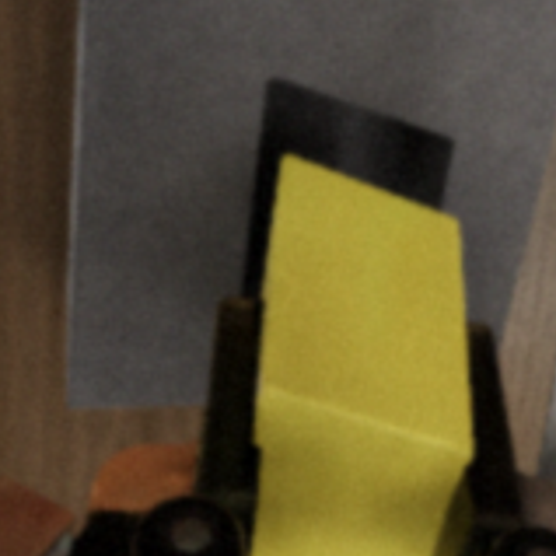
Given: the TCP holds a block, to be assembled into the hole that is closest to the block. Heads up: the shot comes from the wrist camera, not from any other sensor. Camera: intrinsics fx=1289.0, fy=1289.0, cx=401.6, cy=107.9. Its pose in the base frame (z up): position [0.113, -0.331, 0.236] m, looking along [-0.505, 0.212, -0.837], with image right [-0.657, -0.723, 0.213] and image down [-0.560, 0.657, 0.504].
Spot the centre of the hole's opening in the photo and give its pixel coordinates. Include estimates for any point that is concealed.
(345, 225)
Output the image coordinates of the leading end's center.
(353, 277)
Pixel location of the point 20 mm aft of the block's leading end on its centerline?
(351, 385)
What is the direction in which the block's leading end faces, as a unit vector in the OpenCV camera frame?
[-0.01, -0.65, 0.76]
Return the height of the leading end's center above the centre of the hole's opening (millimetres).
6.2
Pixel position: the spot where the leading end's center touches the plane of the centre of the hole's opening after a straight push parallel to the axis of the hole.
(346, 252)
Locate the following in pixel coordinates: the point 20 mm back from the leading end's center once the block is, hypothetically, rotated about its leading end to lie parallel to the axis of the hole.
(380, 366)
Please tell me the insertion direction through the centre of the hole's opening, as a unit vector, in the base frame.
[0.00, 0.00, -1.00]
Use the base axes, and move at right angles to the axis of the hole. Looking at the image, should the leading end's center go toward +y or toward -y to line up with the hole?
-y
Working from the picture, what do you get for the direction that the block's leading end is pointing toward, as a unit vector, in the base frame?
[-0.01, -0.26, -0.97]
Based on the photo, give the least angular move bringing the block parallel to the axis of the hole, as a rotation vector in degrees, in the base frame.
[15, -1, 0]
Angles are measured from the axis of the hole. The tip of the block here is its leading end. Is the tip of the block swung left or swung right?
It's swung right.
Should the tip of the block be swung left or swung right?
It should be swung left.
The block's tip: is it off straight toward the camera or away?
Toward, by 7.0°.
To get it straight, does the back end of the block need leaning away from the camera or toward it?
Toward the camera
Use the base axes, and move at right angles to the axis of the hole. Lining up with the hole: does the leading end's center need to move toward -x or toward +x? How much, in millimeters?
3.9 mm +x
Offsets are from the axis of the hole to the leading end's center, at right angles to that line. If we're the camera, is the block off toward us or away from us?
away from us
